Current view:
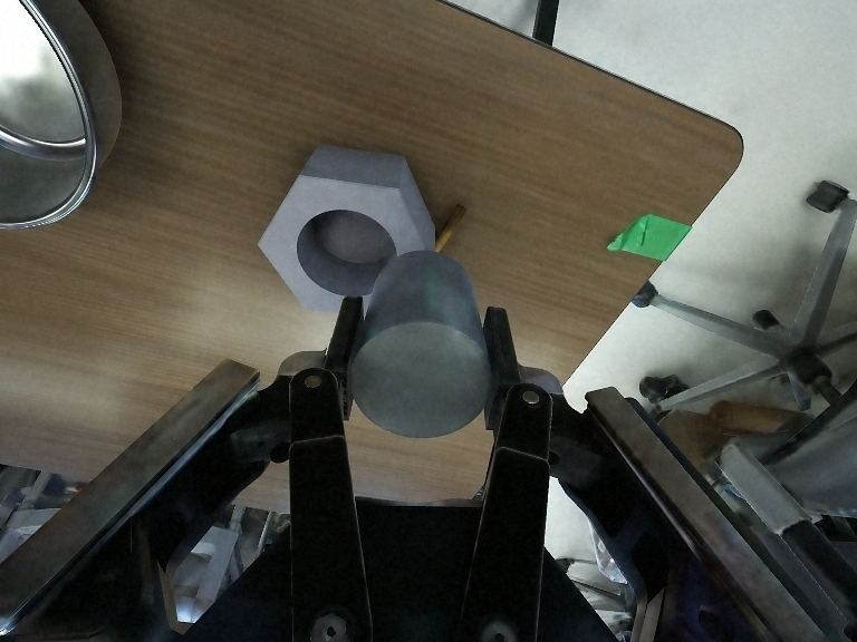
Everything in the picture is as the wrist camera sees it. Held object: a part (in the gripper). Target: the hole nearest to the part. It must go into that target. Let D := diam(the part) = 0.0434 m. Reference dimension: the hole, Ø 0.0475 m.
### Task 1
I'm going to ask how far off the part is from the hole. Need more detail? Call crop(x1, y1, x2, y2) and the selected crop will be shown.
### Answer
crop(200, 170, 580, 550)
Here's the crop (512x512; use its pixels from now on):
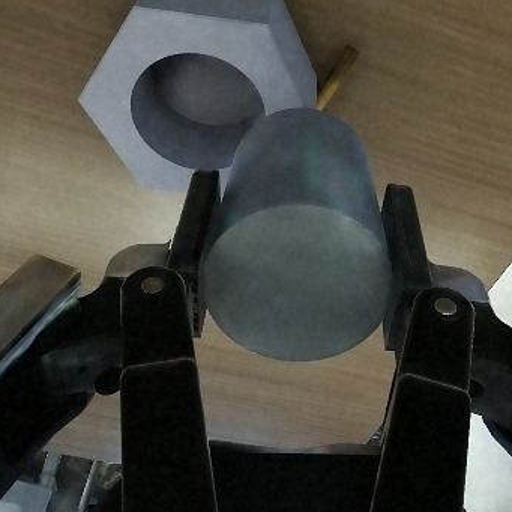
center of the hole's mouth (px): x=198, y=115
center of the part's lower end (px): x=301, y=172
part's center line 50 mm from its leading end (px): x=298, y=260
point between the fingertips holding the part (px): x=301, y=203
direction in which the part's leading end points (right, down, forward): [0.00, -0.47, 0.88]
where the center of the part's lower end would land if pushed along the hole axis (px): x=303, y=123
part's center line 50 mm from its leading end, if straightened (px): x=297, y=290

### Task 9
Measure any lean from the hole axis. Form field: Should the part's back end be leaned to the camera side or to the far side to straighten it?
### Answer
The back end should be leaned 11° to the far side.

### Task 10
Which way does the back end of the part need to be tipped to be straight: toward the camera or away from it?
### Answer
The back end needs to be tipped away from the camera.

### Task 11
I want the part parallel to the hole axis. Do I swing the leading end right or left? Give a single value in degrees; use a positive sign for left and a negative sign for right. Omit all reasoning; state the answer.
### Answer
2

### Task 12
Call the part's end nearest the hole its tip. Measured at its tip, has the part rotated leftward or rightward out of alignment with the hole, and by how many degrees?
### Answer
Rightward, 2°
